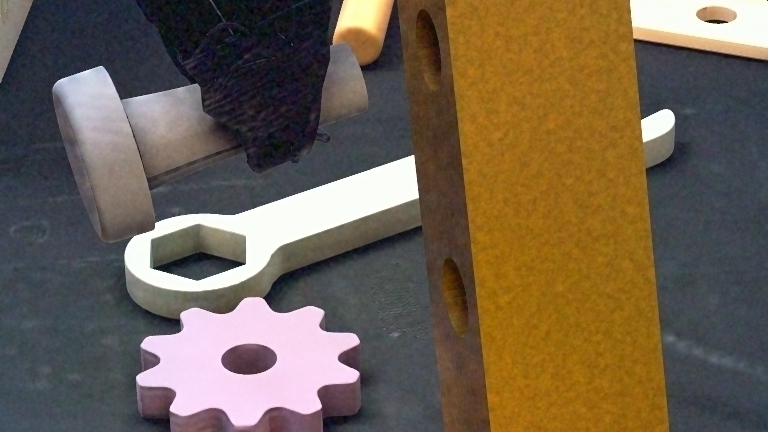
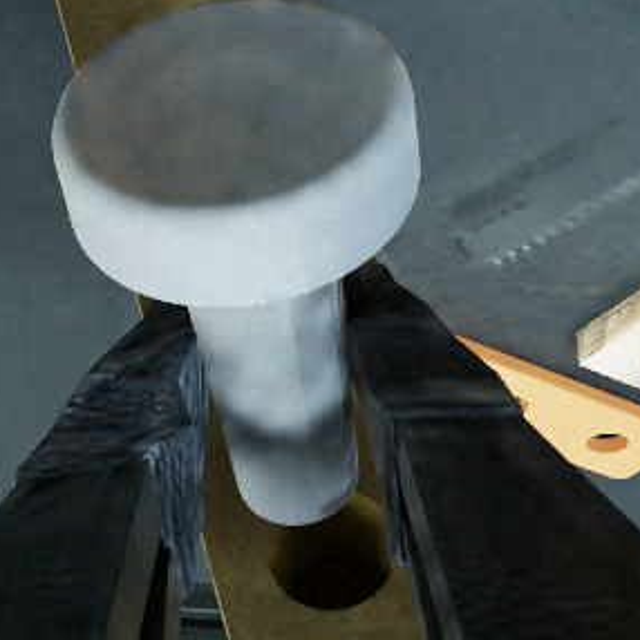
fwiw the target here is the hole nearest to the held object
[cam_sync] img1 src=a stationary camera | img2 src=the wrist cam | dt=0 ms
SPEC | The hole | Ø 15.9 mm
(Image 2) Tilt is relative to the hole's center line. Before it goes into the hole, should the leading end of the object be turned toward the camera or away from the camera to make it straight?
away
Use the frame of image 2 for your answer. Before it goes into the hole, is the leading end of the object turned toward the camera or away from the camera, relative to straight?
toward
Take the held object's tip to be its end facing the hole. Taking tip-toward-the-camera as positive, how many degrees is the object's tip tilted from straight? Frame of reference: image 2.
9 degrees
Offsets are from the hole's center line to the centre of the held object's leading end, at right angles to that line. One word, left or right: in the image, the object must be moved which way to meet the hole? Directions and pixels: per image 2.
right
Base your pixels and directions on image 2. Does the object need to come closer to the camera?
Yes.
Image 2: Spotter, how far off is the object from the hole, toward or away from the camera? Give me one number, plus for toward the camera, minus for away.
-2.3 mm
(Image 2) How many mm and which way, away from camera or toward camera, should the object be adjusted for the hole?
2.3 mm toward the camera.
